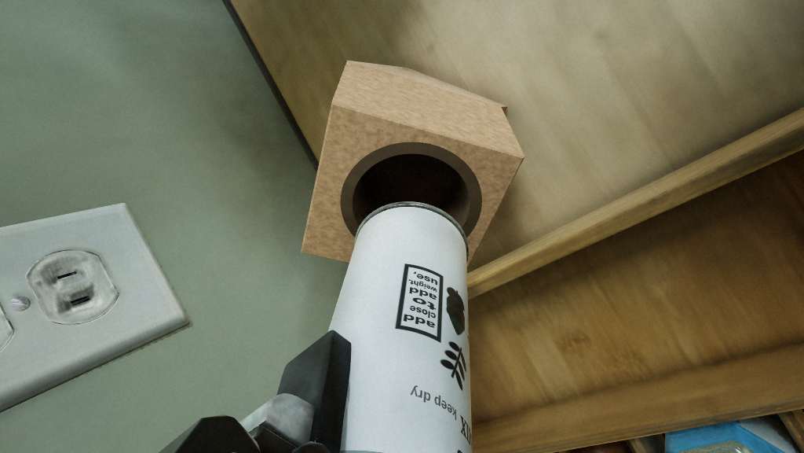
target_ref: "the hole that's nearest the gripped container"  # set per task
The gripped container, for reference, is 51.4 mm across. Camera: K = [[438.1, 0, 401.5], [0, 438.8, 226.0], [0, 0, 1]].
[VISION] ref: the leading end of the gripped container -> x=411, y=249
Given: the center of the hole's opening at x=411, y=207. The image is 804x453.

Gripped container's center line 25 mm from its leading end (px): x=405, y=287
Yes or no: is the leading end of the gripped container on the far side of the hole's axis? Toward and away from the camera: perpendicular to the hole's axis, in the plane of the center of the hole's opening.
Yes
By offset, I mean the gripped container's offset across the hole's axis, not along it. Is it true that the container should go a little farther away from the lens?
No
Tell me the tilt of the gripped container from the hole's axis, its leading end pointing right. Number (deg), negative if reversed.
5
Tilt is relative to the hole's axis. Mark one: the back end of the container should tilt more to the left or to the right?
right
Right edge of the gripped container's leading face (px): x=468, y=252
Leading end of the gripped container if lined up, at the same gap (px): x=411, y=236
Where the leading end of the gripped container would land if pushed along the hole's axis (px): x=410, y=219
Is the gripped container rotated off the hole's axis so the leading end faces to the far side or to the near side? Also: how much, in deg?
1° to the far side
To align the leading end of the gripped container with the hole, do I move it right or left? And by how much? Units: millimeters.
0 mm
